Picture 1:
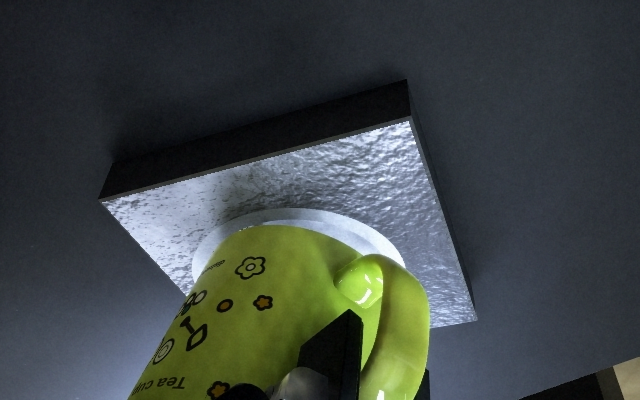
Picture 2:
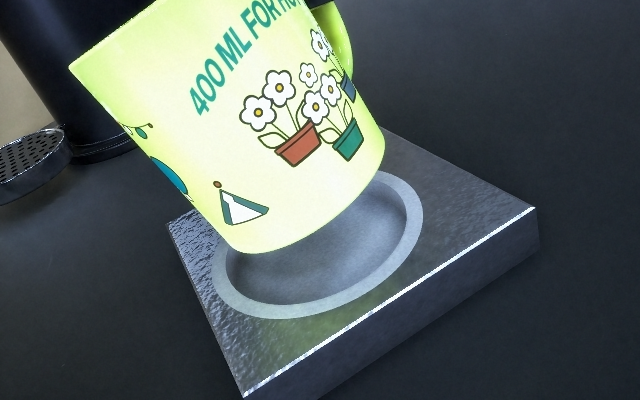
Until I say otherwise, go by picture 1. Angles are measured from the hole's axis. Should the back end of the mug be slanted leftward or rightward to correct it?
It should be slanted rightward.

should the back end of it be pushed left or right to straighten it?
right

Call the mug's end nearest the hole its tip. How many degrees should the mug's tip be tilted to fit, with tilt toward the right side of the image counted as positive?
-14°

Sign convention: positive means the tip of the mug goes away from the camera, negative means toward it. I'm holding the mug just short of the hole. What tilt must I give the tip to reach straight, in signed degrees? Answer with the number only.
-3

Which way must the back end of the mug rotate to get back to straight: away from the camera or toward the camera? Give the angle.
Away from the camera, 3°

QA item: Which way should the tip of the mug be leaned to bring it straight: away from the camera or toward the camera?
The tip should be leaned 3° toward the camera.

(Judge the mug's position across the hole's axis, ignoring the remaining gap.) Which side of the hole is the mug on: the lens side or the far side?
the lens side

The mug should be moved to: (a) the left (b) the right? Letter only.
a

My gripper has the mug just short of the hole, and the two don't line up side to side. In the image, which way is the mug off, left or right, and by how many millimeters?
Right, 2 mm
